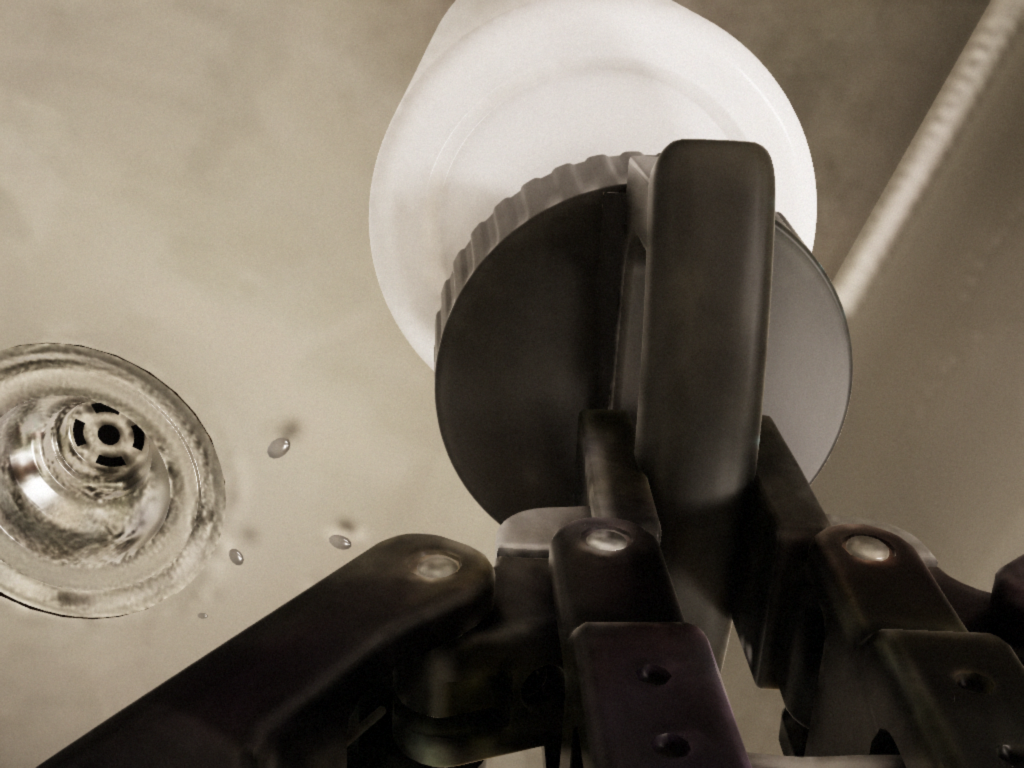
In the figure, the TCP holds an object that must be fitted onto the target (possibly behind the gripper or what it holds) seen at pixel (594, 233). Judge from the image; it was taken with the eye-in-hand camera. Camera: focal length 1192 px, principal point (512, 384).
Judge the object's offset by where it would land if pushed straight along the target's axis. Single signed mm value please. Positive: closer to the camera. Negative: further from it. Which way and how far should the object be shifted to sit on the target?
12.6
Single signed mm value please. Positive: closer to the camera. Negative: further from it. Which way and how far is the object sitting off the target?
-12.6
